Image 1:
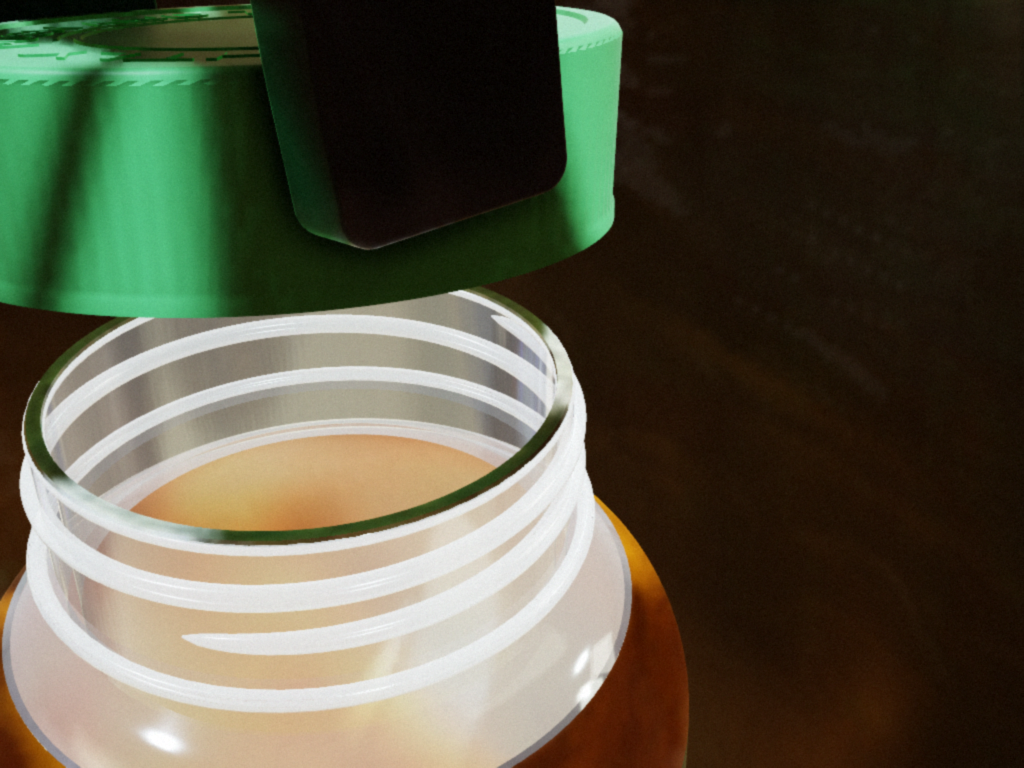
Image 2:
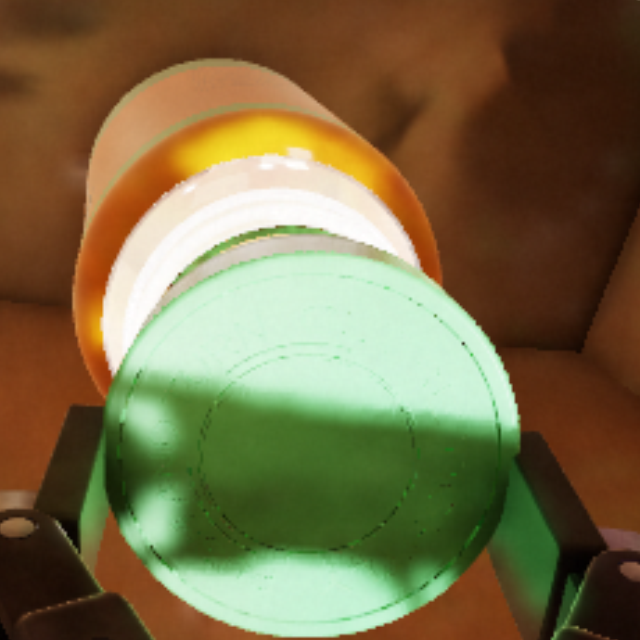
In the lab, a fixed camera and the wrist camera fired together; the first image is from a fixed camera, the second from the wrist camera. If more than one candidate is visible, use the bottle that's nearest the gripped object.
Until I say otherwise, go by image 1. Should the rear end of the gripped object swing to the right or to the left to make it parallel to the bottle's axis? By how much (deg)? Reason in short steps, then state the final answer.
Leading end at (284, 217)
10 mm back along its center line: (275, 120)
If it were straight, that would be at (273, 124)
The difference has a component of 2.4 px to the right
At about 10.03 px/mm, that's 2.4 / 10.03 = 0.2 mm
Its rear end leans asin(0.2 / 10) = 1° that way, so its leading end points to the left
=> 1° left

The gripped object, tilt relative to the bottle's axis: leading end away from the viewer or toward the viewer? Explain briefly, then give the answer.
Leading end at (284, 217)
10 mm back along its center line: (275, 120)
If it were straight, that would be at (273, 124)
The difference has a component of 4.3 px away from the viewer
At about 2.97 px/mm, that's 4.3 / 2.97 = 1.4 mm
Its rear end leans asin(1.4 / 10) = 8° that way, so its leading end points toward the viewer
=> Toward

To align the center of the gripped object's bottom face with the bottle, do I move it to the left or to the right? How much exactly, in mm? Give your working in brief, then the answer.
Leading end at (284, 217), bottle at (306, 374)
Gap along the axis ≈ 19.1 mm
Pushed straight on, it lands at (302, 377)
Its miss has a component of 4.6 px to the left
Scale that way ≈ 9.04 px/mm
Offset = 4.6 / 9.04 = 0.5 mm
=> 0.5 mm right

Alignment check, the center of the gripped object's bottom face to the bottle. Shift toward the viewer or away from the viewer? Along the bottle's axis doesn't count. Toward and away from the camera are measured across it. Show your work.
Image 1: leading end at (284, 217), bottle at (306, 374)
Image 2: leading end at (301, 417), bottle at (285, 372)
Let g be the gap along the axis, d the offset away from image 1's camera, and s the offset to the right in image 1
s ≈ -0.5 mm
In image 1 it looks 16.6 mm out along the axis: 0.88 g + 0.47 d = 16.6
In image 2 it looks 9.0 mm out along the axis: 0.43 g - 0.7 d - 0.57 s = 9.0
Solving: g = 19.2 mm, d = -0.6 mm
=> Away
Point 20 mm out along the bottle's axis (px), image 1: (288, 207)
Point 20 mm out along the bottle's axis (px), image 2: (301, 416)
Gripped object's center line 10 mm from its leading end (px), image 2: (304, 438)
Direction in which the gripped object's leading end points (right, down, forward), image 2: [0.04, -0.32, 0.95]
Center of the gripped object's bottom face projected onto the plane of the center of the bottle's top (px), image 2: (286, 375)
